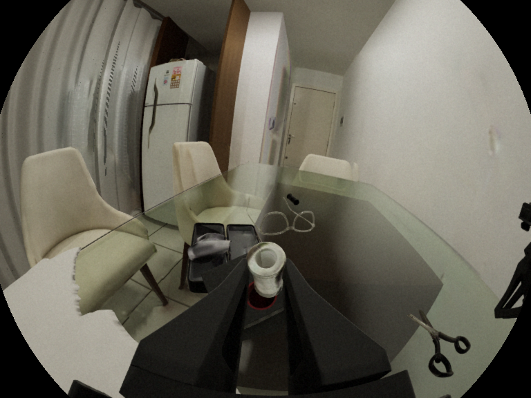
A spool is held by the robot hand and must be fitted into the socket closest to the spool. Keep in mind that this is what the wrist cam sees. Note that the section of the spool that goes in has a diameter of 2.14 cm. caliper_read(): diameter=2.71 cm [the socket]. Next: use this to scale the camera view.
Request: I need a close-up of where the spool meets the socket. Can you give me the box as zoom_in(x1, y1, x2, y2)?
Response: zoom_in(210, 240, 310, 340)
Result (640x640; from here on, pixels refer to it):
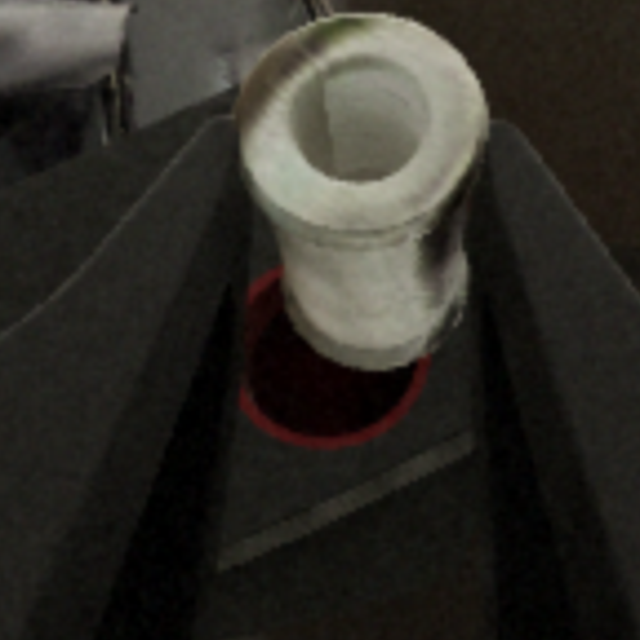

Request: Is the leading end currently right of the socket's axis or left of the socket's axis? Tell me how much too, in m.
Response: 0.0088 m right

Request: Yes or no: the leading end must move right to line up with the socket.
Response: no

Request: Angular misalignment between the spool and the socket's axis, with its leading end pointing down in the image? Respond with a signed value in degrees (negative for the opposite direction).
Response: 1

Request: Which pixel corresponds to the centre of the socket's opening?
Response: (325, 349)

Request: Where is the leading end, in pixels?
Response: (375, 285)

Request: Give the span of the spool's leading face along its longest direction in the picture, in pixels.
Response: 183

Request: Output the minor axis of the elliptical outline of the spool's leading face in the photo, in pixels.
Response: 168

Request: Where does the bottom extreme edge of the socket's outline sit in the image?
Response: (324, 437)

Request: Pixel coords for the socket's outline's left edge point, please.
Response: (233, 349)

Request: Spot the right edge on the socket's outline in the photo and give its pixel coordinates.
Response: (418, 348)

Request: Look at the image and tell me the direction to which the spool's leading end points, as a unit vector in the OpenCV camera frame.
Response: [0.05, 0.66, 0.75]

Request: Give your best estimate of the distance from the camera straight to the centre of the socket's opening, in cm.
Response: 18.9 cm

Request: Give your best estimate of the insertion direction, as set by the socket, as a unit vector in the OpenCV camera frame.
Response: [0.05, 0.65, 0.76]

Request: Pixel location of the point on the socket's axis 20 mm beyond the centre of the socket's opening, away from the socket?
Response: (314, 319)

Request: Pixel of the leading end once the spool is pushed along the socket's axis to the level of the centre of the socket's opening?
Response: (385, 352)

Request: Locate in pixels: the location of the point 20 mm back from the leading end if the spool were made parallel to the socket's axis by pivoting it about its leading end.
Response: (368, 236)
